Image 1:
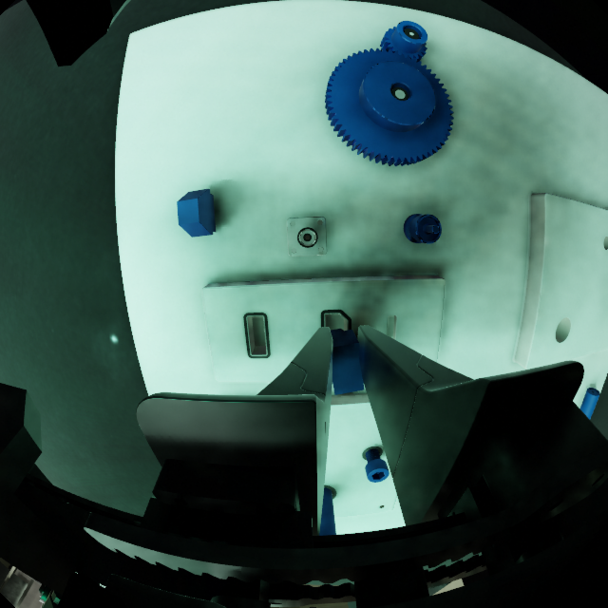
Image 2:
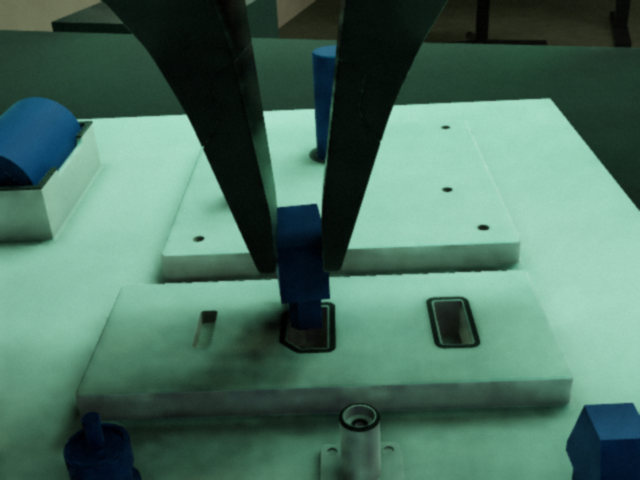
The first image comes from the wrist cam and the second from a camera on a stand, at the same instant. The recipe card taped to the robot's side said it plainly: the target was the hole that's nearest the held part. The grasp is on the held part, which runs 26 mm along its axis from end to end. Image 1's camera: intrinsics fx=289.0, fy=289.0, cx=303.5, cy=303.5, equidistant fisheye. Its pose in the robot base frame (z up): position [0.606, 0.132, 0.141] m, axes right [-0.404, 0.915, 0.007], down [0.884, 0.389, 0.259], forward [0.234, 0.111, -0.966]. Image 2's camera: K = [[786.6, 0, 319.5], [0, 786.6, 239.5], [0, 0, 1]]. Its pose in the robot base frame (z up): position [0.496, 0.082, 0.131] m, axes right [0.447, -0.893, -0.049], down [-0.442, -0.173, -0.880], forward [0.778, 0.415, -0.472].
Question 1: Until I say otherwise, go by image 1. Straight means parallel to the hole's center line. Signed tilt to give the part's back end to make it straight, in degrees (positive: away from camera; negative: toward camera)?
+1.6°

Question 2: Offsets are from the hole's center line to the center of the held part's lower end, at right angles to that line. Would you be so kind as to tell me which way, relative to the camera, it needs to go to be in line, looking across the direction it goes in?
Toward the camera
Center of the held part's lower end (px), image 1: (339, 345)
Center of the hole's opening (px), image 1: (336, 332)
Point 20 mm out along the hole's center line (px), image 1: (341, 350)
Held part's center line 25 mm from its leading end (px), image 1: (346, 368)
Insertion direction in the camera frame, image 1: [-0.01, -0.26, 0.97]
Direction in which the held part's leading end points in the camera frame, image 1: [0.00, -0.23, 0.97]
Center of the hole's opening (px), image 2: (307, 326)
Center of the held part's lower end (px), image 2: (303, 311)
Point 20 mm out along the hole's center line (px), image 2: (303, 259)
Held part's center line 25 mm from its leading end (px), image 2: (298, 228)
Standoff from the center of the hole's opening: 0.8 mm
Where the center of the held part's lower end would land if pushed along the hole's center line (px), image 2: (303, 313)
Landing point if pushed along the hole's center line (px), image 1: (338, 344)

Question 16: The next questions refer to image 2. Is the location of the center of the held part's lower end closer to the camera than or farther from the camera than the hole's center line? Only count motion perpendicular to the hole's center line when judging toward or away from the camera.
Farther

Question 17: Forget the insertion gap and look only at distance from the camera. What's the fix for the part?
Move it toward the camera.
